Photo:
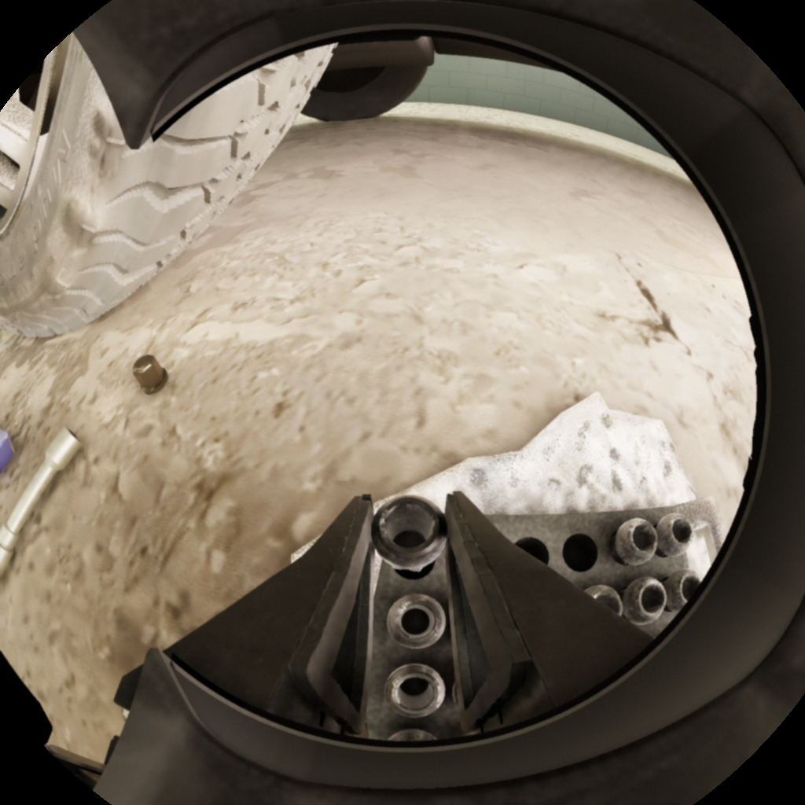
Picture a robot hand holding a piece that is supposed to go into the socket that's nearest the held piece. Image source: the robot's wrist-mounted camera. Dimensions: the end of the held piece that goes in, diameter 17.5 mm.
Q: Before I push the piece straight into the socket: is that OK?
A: No. Move the piece 2 mm right and 2 mm up in the image. Then guide it straight in.
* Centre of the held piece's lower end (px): (409, 549)
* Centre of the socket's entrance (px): (413, 558)
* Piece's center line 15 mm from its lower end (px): (409, 537)
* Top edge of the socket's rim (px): (413, 537)
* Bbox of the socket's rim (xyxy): [391, 538, 435, 579]
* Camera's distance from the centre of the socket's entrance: 14.8 cm
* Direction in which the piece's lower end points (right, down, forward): [0.02, 0.62, 0.78]
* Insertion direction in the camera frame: [0.00, 0.61, 0.79]
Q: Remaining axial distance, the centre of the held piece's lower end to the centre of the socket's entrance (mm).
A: Unclear from nearly end-on: roughly 22 to 38 mm. A look from the side would settle it.
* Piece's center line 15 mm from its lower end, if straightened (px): (410, 538)
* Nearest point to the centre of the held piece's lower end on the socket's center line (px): (415, 543)
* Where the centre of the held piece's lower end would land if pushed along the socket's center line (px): (408, 563)
